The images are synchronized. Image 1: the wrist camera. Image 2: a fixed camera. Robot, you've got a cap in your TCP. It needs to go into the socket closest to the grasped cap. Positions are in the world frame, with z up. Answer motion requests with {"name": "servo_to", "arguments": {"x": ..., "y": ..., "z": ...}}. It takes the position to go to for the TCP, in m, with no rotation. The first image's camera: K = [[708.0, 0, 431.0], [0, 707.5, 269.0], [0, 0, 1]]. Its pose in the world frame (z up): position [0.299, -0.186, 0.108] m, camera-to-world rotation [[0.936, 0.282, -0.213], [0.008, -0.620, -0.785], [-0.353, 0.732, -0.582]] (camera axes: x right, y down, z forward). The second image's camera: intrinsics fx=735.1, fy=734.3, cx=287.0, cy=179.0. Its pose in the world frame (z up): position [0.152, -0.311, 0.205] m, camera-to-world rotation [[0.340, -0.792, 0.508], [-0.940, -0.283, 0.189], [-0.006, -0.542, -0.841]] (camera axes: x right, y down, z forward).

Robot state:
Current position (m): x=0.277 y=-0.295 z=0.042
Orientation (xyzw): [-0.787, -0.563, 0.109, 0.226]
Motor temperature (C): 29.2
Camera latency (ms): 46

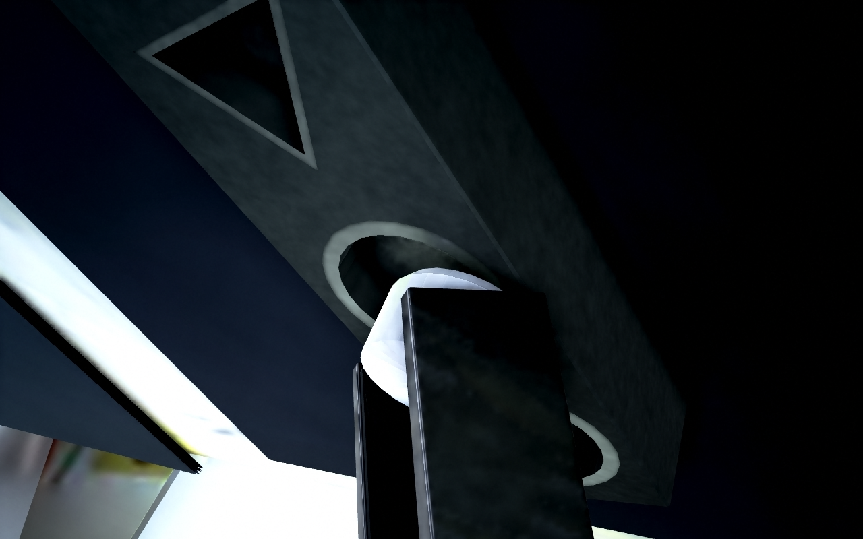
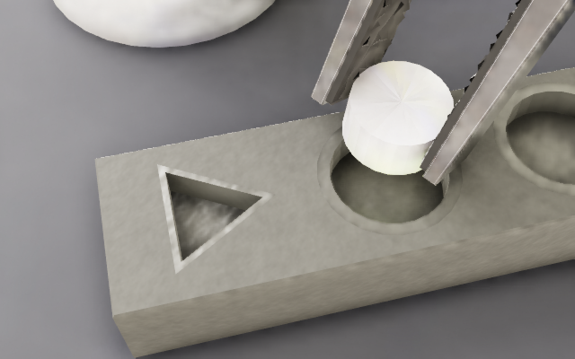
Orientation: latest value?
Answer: [-0.787, -0.563, 0.109, 0.226]
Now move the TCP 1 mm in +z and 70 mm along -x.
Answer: {"name": "servo_to", "arguments": {"x": 0.207, "y": -0.295, "z": 0.043}}
